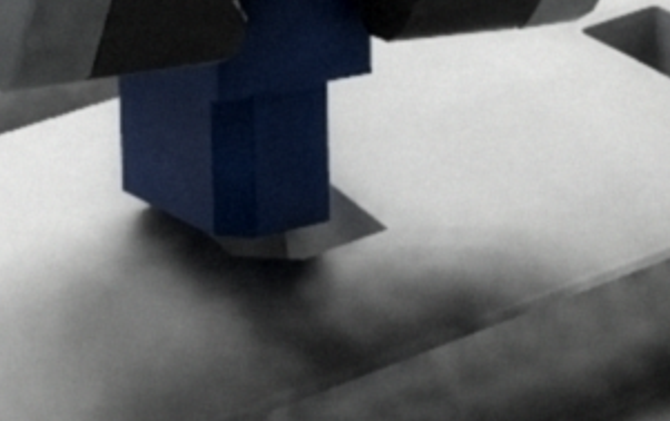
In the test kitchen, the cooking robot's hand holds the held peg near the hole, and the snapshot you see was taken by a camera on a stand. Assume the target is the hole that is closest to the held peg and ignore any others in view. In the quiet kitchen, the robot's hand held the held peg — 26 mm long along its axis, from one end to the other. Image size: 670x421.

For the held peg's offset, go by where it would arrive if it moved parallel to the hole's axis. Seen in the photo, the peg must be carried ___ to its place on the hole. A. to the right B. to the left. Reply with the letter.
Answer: A

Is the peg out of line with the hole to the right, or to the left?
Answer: left

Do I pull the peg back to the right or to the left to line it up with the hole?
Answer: right

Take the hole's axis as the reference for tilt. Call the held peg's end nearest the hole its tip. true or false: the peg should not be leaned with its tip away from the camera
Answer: false

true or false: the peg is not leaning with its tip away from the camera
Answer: true

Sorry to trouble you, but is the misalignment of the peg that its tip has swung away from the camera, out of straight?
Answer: No

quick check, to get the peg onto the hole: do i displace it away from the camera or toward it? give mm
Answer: away from the camera, 3.2 mm

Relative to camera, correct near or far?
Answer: Far

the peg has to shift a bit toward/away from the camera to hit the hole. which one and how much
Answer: away, 3.2 mm

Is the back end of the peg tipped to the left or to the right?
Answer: right
